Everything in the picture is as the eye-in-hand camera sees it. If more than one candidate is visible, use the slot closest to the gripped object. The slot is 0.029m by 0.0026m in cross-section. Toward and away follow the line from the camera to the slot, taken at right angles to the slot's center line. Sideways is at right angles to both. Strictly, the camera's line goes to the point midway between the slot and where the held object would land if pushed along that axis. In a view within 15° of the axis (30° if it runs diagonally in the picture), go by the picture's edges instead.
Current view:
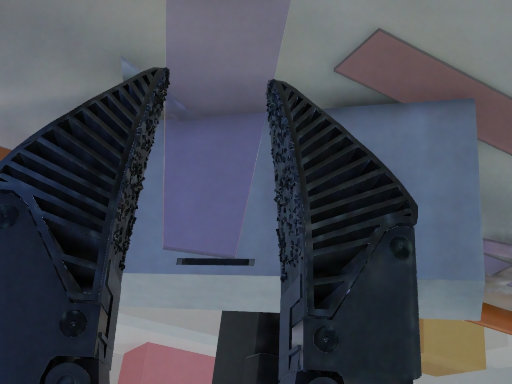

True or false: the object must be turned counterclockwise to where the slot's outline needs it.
False
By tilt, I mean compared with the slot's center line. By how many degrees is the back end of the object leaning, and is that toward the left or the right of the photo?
22°, toward the right.
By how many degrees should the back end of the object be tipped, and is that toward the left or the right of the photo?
22°, toward the left.
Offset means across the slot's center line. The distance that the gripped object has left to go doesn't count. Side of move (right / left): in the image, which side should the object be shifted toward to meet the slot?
Right
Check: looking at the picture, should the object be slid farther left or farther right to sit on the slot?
Farther right
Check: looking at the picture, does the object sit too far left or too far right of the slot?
Too far left
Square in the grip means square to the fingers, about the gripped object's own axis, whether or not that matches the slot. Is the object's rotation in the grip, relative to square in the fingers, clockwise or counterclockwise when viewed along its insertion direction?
Clockwise
